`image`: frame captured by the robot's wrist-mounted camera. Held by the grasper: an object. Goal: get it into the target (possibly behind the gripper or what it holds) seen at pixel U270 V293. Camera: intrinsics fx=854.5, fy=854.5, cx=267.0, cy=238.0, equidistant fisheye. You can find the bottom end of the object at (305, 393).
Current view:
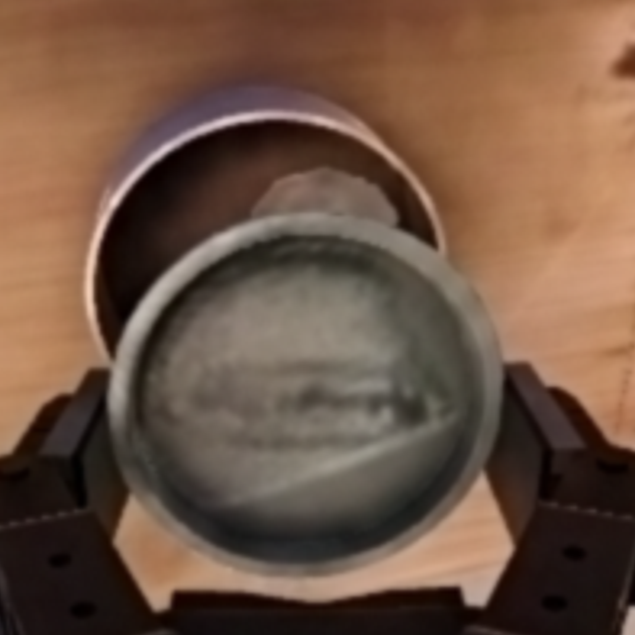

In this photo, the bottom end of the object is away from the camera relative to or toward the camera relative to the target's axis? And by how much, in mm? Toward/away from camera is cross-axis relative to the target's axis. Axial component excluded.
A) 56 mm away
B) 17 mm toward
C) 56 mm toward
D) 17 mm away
D
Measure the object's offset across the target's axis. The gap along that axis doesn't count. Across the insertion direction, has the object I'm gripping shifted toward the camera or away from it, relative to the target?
It has shifted away from the camera.
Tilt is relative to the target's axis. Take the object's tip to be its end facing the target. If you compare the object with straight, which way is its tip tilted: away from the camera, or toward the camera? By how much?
Away from the camera, 8 degrees
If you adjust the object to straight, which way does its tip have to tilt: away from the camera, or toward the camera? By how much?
Toward the camera, 8 degrees
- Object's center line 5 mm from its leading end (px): (309, 405)
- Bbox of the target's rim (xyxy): [95, 121, 440, 438]
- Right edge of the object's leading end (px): (462, 344)
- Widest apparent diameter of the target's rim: 351 px
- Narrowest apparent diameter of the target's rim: 317 px
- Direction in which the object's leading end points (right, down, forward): [-0.08, -0.22, 0.97]
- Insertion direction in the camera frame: [-0.11, -0.34, 0.93]
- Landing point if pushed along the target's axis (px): (299, 375)
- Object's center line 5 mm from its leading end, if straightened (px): (310, 408)
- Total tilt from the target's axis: 8°
